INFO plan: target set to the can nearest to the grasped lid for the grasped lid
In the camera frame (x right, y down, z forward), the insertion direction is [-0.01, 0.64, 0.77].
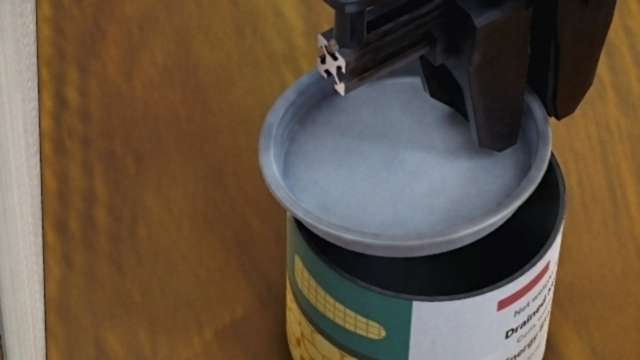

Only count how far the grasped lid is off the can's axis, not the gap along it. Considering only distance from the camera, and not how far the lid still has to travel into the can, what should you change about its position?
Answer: Move it closer to the camera

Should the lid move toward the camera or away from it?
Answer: toward

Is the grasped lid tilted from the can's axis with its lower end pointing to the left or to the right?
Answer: right

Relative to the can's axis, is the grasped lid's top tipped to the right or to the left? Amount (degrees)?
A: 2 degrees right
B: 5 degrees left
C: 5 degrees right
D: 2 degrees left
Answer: B

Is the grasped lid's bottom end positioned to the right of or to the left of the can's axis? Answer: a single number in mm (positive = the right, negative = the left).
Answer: -5.2

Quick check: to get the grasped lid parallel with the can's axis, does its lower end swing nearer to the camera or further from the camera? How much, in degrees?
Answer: 5 degrees further

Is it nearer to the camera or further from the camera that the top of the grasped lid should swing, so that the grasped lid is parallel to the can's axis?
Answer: nearer
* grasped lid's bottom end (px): [406, 165]
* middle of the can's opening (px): [426, 190]
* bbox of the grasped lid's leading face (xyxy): [278, 79, 534, 257]
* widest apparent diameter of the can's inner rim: 264 px
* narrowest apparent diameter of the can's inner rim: 202 px
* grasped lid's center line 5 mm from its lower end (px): [405, 149]
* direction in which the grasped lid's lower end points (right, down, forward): [0.07, 0.71, 0.70]
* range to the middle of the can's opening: 54.6 cm
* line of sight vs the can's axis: 40 degrees
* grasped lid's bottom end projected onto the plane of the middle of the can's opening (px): [404, 183]
